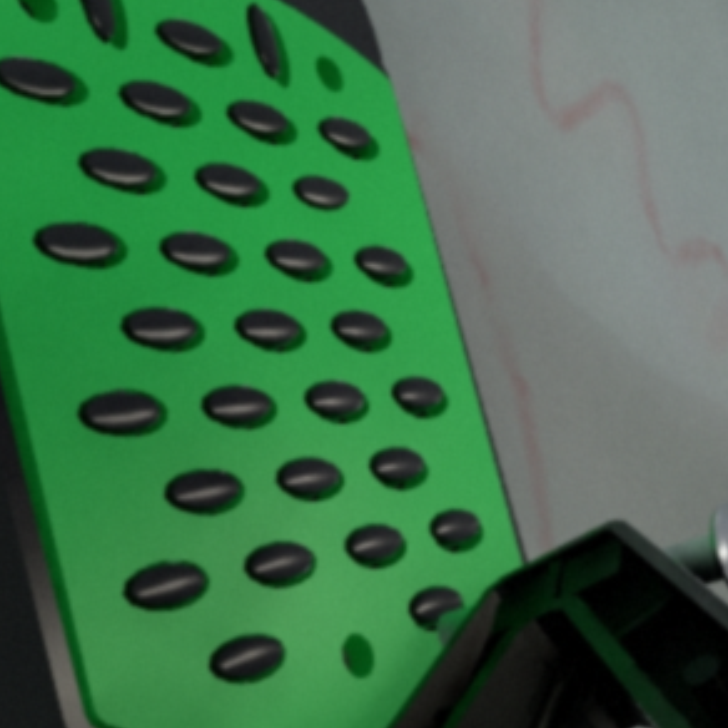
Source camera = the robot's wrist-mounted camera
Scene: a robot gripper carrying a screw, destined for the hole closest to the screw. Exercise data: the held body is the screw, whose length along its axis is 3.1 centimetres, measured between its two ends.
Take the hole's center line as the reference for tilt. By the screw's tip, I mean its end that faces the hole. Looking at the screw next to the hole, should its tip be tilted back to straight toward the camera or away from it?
Its tip should be tilted back away from the camera.
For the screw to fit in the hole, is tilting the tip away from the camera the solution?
Yes
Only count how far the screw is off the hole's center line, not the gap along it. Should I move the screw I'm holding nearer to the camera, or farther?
I should move it farther.
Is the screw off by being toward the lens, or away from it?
Toward the lens, 1.6 mm.
